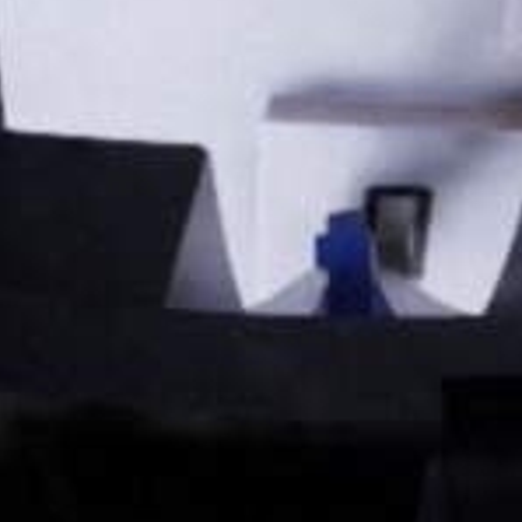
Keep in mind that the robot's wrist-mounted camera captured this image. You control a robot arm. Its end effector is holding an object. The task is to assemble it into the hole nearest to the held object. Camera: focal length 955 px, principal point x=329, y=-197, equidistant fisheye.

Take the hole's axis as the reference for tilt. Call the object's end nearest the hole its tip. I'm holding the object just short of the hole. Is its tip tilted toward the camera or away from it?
Away from the camera.
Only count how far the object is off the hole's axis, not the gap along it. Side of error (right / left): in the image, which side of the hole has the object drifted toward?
Left
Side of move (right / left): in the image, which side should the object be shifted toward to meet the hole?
Right
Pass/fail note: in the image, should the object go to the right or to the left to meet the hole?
To the right
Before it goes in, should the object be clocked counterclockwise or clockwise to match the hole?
clockwise
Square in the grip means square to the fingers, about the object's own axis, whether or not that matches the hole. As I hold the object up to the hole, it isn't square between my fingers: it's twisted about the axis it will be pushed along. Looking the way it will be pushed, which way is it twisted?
Counterclockwise
